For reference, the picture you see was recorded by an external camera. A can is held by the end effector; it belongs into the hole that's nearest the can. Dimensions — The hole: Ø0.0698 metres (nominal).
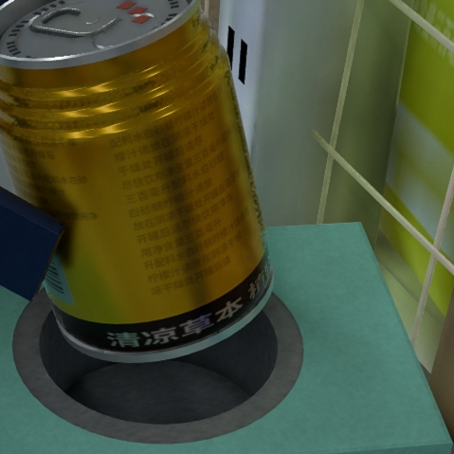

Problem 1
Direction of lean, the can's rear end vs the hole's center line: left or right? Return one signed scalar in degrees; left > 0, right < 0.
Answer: 15
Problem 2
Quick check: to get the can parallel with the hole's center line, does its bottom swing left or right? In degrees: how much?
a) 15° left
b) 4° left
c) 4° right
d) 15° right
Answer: a
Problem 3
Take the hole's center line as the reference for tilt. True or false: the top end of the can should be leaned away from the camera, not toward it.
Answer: False
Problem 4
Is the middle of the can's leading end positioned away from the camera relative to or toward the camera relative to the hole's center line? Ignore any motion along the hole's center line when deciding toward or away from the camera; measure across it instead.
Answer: Away
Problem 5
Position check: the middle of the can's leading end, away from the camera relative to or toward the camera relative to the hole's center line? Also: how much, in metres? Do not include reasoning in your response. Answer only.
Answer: 0.009 m away
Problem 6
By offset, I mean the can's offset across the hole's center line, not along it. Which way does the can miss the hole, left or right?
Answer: right
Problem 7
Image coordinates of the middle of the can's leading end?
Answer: (165, 295)
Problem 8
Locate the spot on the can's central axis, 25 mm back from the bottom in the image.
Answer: (146, 223)
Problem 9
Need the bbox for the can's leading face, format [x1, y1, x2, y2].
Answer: [58, 235, 273, 362]
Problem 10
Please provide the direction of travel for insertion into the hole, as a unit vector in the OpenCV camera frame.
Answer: [-0.07, 0.77, 0.63]
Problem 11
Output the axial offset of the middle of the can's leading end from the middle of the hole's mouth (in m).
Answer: 0.010
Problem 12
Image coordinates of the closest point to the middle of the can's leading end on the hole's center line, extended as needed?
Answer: (160, 315)
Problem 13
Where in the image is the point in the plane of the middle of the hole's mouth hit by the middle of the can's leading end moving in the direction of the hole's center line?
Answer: (164, 321)
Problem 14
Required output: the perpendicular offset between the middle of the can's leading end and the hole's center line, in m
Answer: 0.009
